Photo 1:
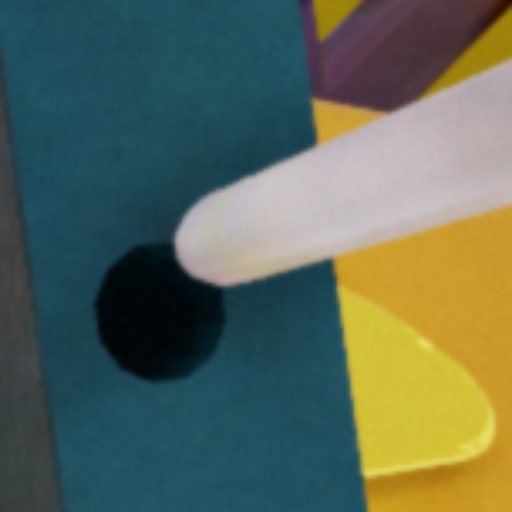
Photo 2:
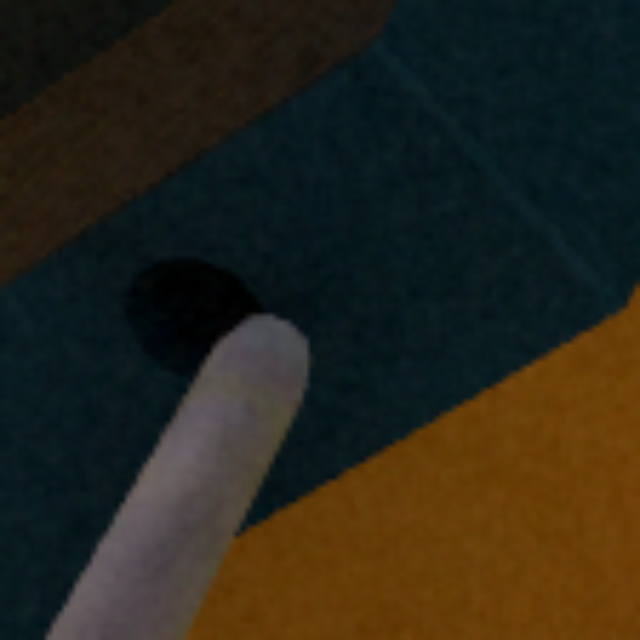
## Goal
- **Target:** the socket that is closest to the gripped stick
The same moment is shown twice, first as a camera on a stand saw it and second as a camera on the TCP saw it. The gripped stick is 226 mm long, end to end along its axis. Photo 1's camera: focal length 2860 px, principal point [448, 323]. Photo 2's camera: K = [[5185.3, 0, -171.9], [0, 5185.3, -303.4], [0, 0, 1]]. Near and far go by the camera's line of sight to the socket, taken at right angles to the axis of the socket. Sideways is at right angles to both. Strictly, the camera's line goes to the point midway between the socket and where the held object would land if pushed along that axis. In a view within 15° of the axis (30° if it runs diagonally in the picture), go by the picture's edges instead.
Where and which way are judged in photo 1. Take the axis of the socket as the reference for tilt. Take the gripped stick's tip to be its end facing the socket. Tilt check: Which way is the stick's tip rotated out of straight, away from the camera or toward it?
The tip is rotated 2.4° away from the camera.
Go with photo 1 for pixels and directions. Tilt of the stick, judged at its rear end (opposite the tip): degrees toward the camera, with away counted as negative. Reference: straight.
2.4°
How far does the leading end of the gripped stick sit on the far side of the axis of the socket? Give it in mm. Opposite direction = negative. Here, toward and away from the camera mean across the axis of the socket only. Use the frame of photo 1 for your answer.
2.6
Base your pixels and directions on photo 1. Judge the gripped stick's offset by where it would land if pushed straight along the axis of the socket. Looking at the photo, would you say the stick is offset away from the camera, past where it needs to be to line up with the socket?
Yes
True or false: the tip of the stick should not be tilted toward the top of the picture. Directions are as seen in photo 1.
False
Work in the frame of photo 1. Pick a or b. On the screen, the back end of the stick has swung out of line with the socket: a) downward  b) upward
b
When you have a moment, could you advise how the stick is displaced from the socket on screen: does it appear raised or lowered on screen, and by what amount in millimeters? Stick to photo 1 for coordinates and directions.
Raised, 3.3 mm
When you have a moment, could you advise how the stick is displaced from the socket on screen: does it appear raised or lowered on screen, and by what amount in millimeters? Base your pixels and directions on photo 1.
Raised, 3.3 mm
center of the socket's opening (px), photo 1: [160, 312]
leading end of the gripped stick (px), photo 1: [203, 247]
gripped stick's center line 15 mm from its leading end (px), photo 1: [309, 208]
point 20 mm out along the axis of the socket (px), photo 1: [322, 301]
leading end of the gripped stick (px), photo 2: [275, 341]
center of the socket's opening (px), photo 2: [197, 322]
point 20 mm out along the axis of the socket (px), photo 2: [60, 567]
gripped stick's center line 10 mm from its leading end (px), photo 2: [218, 447]
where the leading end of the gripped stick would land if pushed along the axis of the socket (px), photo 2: [278, 335]
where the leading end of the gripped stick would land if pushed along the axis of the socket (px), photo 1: [200, 247]
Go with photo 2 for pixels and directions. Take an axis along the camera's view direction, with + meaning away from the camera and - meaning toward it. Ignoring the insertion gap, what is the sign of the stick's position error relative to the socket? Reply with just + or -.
-
